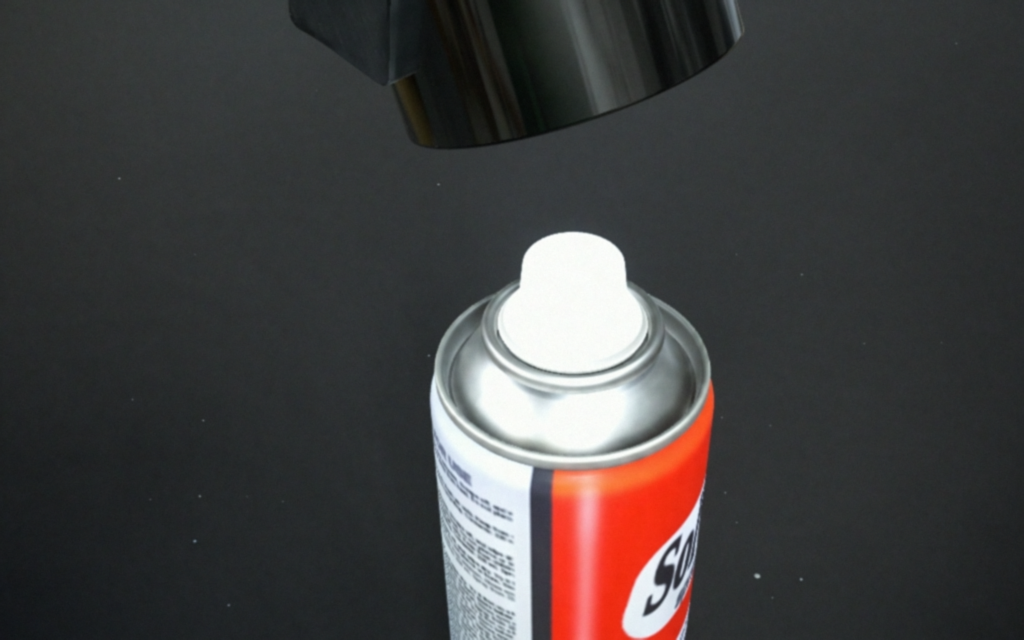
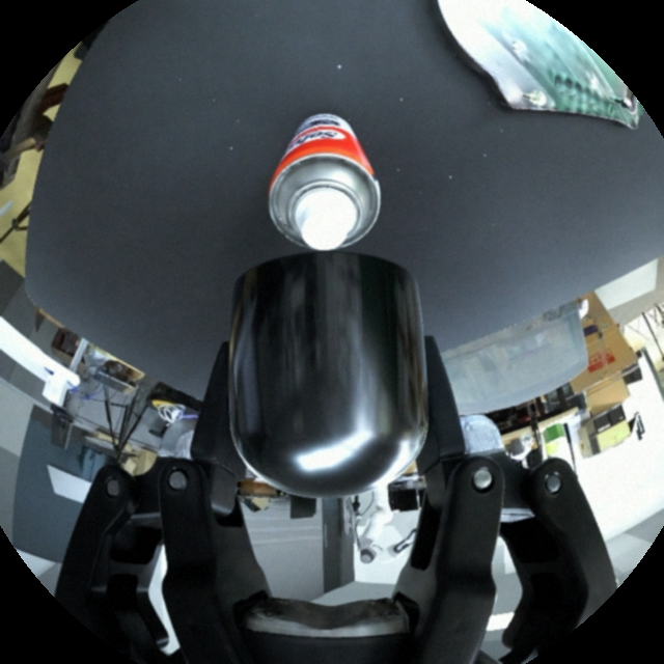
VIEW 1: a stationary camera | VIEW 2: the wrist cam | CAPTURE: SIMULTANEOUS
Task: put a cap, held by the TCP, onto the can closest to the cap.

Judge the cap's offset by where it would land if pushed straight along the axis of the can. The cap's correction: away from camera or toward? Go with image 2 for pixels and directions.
Toward the camera.
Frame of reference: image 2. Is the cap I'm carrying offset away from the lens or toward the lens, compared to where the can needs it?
It's offset away from the lens.
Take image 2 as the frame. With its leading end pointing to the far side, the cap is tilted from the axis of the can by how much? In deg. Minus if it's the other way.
-22
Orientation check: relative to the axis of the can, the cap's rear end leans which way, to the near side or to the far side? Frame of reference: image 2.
far side
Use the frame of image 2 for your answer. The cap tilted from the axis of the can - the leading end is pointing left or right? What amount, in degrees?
left, 2°
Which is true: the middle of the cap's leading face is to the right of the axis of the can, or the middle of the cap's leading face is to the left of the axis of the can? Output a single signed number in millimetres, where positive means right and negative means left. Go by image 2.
0.3
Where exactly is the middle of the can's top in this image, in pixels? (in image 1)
(573, 258)
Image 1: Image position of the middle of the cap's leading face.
(571, 79)
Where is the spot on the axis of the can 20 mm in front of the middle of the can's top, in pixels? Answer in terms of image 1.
(575, 157)
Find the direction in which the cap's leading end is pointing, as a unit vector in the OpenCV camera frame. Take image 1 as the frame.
[0.31, 0.87, 0.39]
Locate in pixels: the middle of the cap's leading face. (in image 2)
(325, 298)
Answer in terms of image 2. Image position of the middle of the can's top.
(324, 233)
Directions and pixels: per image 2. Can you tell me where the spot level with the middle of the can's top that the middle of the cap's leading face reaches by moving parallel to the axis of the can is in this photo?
(324, 235)
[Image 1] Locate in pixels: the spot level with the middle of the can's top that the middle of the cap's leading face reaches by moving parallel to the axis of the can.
(568, 257)
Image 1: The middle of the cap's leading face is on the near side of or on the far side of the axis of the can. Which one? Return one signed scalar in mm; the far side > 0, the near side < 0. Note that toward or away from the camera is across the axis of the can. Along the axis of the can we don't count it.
0.3
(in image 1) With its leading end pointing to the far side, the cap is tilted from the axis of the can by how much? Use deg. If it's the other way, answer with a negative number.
-14
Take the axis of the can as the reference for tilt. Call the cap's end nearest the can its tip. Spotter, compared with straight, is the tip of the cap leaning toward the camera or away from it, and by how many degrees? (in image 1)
Toward the camera, 14°
